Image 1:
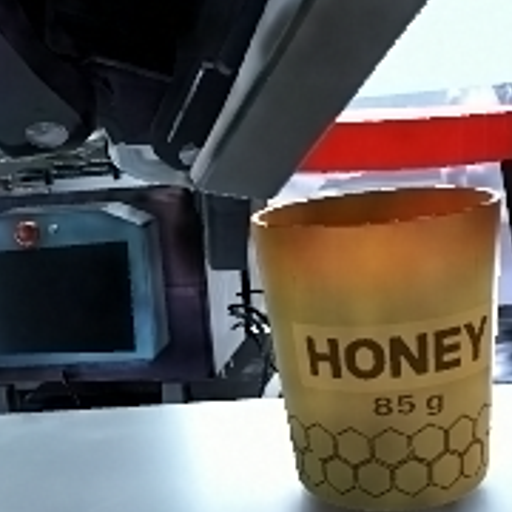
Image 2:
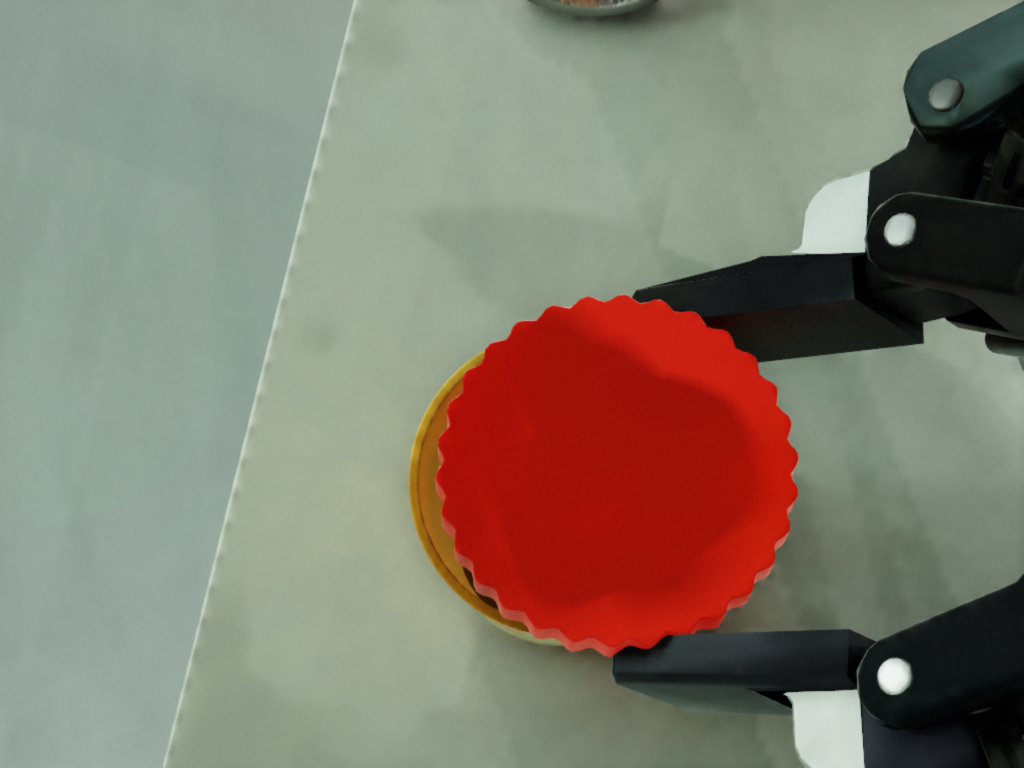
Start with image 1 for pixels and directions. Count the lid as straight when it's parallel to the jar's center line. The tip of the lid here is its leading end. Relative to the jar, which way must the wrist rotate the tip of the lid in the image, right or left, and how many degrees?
Right, 3 degrees
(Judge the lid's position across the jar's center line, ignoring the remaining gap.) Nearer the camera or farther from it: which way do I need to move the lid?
Farther from it.
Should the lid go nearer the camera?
No
